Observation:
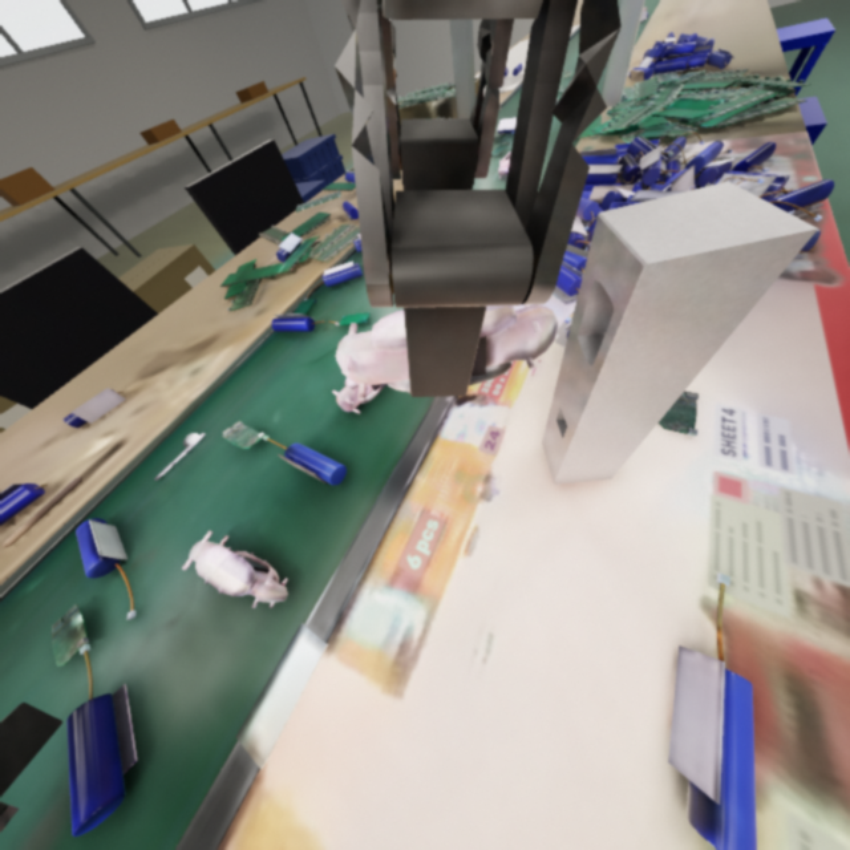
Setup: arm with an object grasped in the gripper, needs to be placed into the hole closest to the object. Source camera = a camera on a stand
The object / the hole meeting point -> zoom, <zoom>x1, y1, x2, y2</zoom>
<zoom>260, 50, 740, 530</zoom>
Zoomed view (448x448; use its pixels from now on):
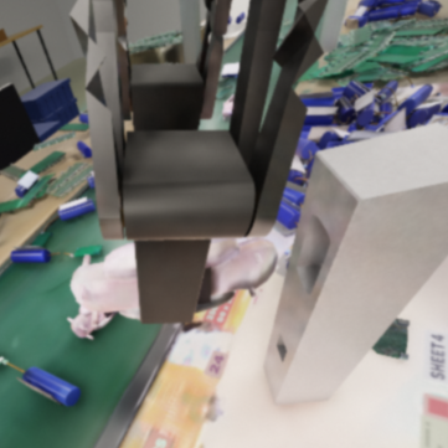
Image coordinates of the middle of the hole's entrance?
(311, 256)
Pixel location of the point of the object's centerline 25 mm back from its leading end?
(219, 270)
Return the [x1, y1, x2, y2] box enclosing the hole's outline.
[295, 209, 332, 299]
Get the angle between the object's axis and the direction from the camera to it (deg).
71.4
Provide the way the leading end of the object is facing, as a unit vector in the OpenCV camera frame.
[0.98, -0.12, -0.13]
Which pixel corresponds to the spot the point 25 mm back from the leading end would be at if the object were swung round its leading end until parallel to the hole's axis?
(219, 272)
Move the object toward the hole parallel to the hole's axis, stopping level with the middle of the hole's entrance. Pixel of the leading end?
(312, 255)
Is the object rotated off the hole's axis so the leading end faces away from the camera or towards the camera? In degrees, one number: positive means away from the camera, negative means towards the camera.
2.1
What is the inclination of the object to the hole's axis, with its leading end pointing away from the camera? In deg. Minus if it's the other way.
2.1
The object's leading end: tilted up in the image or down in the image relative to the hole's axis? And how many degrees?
1.4° down
